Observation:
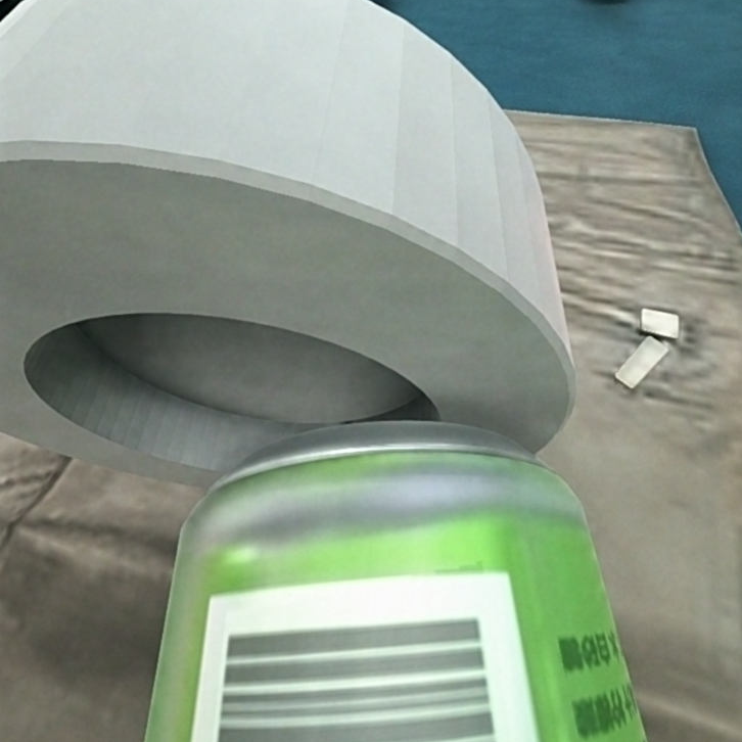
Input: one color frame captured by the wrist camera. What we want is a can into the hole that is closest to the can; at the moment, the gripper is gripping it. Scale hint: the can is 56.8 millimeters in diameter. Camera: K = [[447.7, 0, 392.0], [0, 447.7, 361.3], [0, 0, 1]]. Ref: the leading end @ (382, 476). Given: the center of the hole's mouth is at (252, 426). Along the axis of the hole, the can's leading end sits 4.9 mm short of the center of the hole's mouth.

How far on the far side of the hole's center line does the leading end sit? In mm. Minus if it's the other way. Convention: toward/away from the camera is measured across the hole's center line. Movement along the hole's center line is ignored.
3.3

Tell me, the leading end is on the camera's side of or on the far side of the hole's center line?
far side

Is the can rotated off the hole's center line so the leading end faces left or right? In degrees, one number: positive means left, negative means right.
6

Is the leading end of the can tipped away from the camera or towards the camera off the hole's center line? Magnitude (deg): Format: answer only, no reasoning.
2° away

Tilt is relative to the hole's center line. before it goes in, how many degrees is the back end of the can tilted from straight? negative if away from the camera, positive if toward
+2°

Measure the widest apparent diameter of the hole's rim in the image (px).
422

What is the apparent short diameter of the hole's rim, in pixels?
152

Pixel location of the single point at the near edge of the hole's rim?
(227, 317)

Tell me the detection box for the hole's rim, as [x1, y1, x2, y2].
[23, 314, 441, 479]

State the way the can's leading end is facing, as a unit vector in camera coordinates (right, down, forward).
[-0.06, -0.86, 0.51]

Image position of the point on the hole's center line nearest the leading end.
(245, 457)

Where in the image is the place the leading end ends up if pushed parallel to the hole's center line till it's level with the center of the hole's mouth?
(384, 447)

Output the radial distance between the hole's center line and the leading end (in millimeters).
21.4
